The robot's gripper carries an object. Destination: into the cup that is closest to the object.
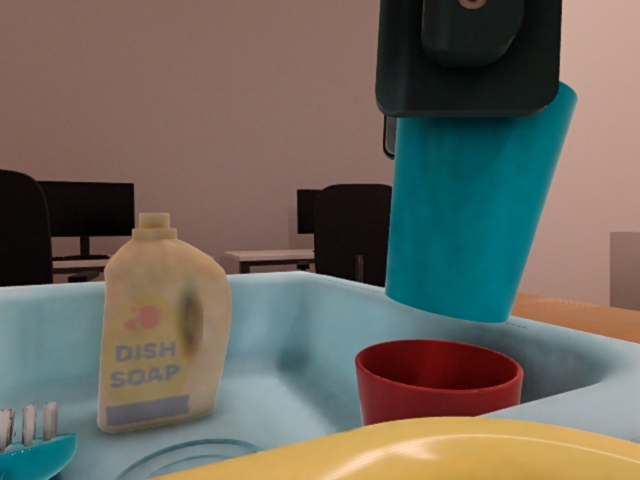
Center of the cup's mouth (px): [434, 360]
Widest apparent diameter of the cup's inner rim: 157 px
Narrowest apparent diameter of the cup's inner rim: 48 px
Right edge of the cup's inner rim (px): [516, 366]
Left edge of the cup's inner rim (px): [360, 354]
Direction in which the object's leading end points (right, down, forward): [-0.16, 0.98, 0.05]
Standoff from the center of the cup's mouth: 14.6 mm
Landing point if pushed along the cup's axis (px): [444, 360]
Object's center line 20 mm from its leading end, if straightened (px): [443, 228]

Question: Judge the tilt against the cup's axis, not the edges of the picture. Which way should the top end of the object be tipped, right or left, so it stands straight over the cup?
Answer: It should be tipped left.

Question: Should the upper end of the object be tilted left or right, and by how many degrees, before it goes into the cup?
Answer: Left, 10.3 degrees

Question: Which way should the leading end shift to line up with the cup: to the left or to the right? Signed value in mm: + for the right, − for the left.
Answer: -2.5

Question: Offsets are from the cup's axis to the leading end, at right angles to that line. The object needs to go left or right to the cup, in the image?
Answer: Left
